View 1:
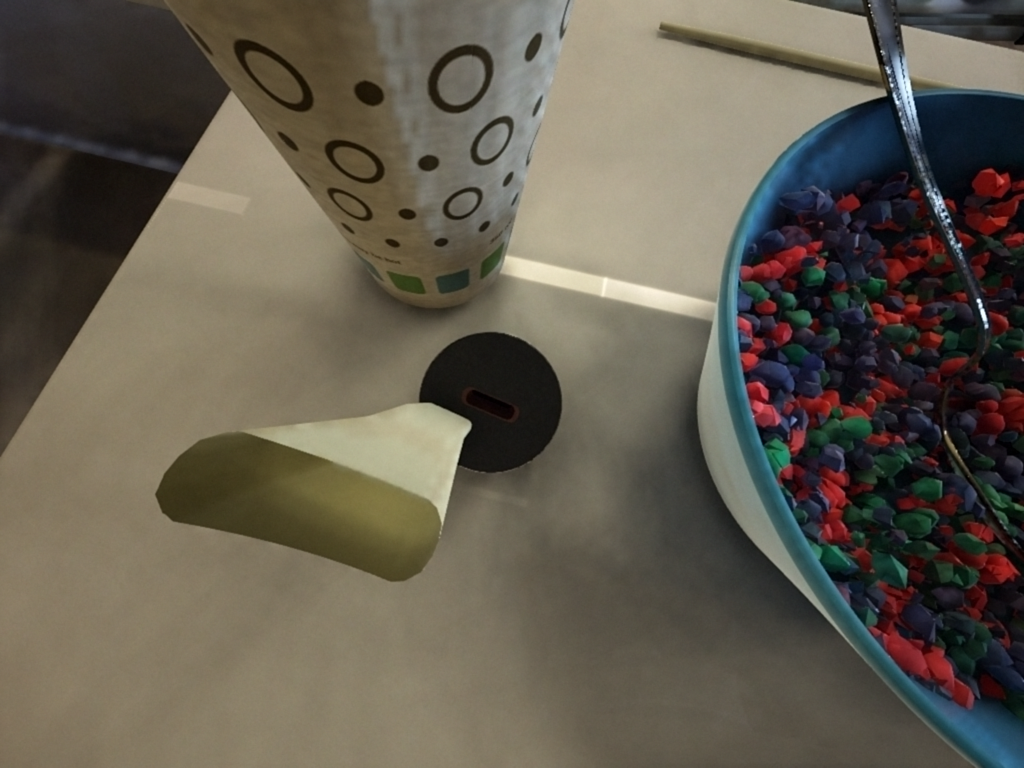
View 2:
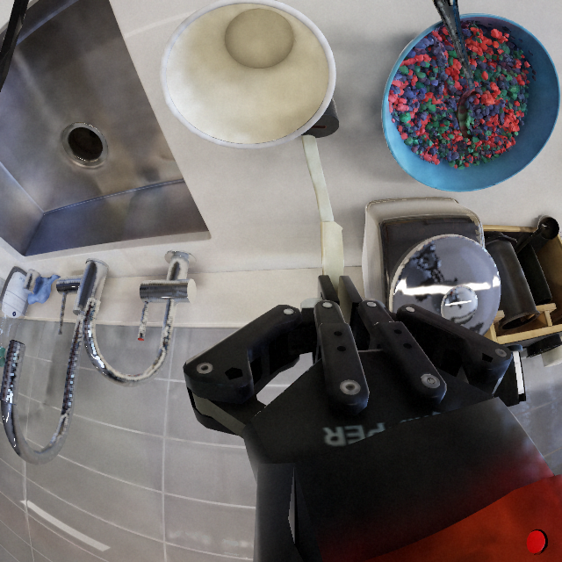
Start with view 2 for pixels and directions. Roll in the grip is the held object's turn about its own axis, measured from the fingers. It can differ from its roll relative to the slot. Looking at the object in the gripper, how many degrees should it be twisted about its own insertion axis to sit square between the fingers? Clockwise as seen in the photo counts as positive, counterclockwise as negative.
-4.8°
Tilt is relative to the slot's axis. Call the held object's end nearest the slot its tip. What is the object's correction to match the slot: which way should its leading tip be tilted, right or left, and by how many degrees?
Right, 1.6 degrees
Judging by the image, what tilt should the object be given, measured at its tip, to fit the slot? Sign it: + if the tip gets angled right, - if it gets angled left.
1.6°
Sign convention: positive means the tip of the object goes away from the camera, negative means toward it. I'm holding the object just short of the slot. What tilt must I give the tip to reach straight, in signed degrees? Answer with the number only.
-11.8
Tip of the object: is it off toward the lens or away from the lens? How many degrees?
Away from the lens, 11.8°
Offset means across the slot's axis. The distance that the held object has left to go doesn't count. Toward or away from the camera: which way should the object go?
Toward the camera
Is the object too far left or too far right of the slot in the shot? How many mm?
Left, 9.4 mm
